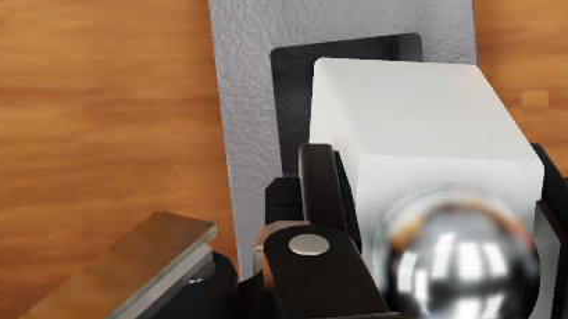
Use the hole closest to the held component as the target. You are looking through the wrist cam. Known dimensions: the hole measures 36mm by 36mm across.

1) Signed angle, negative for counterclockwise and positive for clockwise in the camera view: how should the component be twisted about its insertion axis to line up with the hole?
-9°
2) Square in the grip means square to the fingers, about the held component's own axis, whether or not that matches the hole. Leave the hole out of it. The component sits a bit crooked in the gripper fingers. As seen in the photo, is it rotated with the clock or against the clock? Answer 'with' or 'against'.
with
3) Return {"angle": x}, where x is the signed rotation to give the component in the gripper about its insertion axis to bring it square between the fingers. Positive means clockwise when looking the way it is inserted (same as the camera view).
{"angle": -3}
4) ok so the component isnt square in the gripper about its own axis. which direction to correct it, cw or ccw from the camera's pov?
ccw
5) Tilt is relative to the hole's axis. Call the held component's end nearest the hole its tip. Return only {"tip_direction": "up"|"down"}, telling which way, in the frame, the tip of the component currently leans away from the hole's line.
{"tip_direction": "up"}
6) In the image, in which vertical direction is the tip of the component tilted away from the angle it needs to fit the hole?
Up
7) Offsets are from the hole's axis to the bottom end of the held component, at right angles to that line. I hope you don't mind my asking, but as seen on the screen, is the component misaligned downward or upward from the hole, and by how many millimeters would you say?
Downward, 2.8 mm
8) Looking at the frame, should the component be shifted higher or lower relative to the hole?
Higher
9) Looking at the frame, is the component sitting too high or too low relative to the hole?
Too low
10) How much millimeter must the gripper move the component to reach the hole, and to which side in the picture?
5.8 mm to the left
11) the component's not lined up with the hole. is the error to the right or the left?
to the right
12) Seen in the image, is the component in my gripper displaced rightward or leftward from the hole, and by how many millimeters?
Rightward, 5.8 mm
